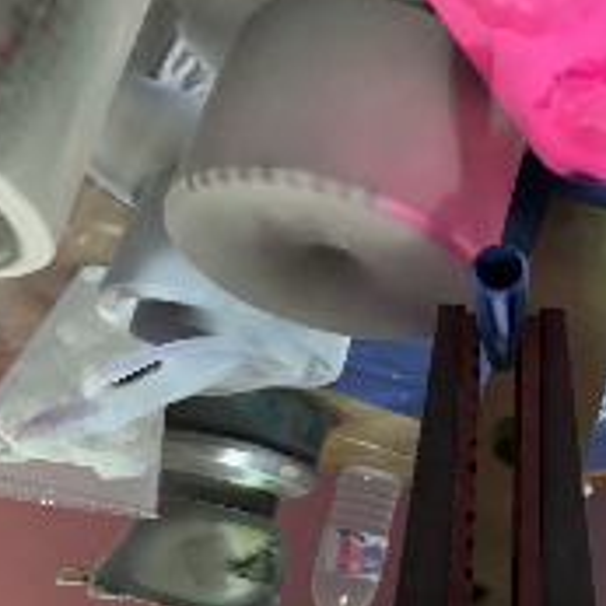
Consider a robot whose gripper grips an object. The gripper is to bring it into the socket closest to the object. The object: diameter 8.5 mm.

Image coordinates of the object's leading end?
(502, 359)

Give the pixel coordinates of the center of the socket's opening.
(516, 440)

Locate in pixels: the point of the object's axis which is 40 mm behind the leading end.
(499, 269)

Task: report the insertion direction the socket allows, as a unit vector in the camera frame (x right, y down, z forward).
[0.06, 0.36, 0.93]

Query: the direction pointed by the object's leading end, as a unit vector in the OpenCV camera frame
[0.09, 0.33, 0.94]

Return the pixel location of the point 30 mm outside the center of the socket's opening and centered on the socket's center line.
(520, 404)

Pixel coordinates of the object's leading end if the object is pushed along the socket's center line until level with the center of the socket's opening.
(500, 416)

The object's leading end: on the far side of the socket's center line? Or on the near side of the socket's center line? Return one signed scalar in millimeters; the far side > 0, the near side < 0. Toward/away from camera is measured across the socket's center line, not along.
6

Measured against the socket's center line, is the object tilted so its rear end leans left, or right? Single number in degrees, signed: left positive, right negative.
1.4

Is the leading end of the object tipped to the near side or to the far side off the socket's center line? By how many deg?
far side, 1.8 degrees
